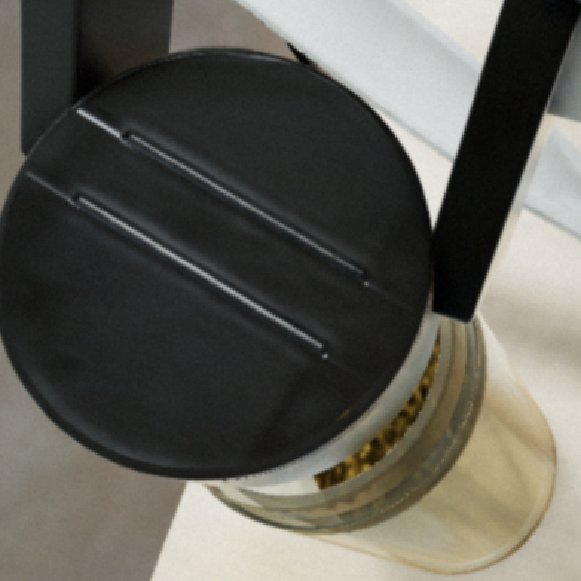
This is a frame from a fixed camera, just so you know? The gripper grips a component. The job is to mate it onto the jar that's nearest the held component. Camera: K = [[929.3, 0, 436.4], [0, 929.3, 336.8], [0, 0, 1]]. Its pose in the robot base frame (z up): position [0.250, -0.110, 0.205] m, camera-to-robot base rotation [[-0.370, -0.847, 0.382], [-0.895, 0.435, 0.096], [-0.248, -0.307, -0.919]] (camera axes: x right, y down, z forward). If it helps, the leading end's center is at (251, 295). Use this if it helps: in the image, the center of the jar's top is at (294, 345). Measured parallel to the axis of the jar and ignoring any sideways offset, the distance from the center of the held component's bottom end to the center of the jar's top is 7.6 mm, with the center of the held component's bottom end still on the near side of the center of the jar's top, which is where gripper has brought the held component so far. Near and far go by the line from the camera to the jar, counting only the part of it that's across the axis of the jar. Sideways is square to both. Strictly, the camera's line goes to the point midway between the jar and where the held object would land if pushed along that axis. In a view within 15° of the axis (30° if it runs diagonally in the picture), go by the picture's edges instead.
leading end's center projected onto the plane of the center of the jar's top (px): (275, 314)
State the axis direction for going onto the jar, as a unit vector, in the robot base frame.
[0.00, 0.00, -1.00]
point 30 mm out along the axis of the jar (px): (183, 260)
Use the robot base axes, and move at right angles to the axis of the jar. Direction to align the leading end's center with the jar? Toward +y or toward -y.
-y
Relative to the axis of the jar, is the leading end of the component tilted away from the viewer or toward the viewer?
away
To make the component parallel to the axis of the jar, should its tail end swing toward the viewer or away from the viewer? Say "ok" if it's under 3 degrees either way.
away
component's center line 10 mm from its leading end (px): (231, 276)
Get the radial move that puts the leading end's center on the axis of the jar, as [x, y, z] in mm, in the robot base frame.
[-5.6, -1.1, 0.0]
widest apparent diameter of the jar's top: 330 px
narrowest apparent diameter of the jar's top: 288 px
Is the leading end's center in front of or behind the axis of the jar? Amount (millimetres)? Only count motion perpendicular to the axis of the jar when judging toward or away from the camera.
behind, 5.4 mm
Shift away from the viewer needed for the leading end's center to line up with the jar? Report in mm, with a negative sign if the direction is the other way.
-5.4
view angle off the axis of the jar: 29 degrees
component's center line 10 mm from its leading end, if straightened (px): (215, 266)
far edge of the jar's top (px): (188, 261)
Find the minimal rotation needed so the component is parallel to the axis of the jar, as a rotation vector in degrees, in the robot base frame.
[-8, 12, 0]
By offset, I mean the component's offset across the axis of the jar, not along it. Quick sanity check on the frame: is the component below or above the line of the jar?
Above
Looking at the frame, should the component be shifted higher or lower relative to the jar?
Lower
